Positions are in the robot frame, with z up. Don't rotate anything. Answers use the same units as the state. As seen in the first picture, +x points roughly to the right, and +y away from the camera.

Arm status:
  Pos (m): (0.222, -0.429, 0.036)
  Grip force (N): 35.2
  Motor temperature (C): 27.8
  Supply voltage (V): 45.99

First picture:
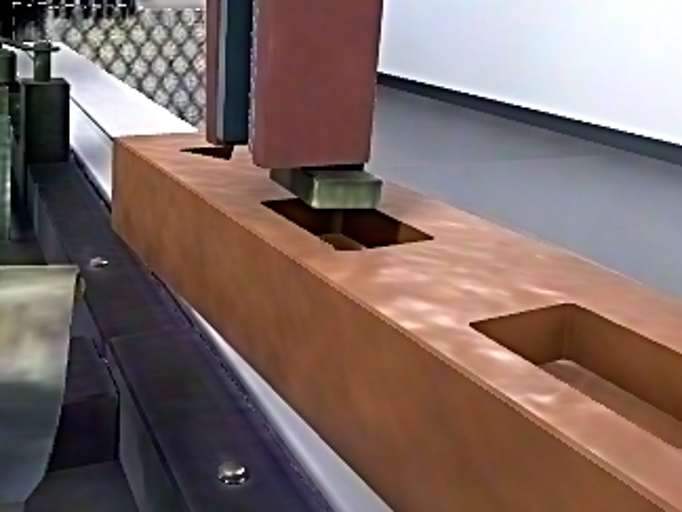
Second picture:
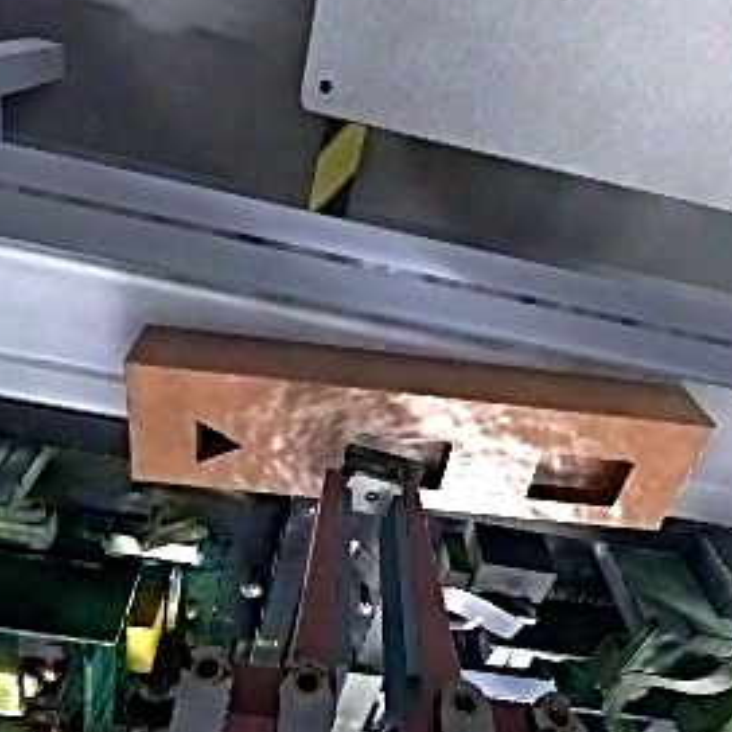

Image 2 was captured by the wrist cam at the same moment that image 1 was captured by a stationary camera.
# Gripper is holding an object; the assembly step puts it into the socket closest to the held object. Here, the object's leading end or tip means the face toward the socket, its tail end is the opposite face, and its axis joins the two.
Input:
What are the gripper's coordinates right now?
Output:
(0.222, -0.429, 0.036)
